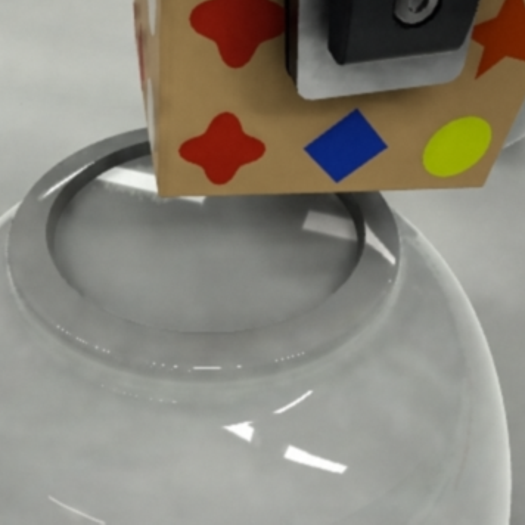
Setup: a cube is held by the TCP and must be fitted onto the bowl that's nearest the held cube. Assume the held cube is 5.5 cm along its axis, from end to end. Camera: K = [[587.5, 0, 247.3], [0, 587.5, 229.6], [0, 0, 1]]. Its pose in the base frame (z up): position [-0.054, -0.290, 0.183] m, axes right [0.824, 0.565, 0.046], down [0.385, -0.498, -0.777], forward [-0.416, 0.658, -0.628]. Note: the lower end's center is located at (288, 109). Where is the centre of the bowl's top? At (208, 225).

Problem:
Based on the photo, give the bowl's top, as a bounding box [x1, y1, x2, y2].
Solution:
[54, 147, 359, 341]

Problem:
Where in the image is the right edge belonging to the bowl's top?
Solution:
(359, 233)

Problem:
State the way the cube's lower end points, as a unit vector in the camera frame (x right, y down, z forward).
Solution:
[-0.12, 0.75, 0.65]

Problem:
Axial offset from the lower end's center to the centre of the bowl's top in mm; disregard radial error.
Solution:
20.3 mm

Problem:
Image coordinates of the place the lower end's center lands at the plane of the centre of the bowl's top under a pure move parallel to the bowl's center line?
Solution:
(279, 196)

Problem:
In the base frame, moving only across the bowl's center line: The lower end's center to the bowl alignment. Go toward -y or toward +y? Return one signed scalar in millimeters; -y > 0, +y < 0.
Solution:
16.7

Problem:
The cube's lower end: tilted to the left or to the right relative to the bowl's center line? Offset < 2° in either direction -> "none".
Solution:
left

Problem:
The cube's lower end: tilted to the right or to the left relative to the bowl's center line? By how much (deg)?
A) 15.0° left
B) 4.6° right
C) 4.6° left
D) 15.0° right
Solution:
C

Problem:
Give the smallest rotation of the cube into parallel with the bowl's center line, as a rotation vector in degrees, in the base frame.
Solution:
[1, -5, 0]

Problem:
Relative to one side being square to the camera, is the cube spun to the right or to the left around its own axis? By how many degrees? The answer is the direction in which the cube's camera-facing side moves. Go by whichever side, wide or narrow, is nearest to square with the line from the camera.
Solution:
20.0° right

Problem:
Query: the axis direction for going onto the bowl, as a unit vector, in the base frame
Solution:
[0.00, 0.00, -1.00]

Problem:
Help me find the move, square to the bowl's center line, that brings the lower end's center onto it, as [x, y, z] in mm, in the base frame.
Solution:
[-6.0, -16.7, 0.0]

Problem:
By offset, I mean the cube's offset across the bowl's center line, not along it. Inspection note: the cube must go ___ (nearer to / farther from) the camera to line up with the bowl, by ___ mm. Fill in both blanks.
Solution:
Nearer to, 10.8 mm

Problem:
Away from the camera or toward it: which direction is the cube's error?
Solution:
Away from the camera.

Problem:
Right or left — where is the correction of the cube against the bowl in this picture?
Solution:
Left
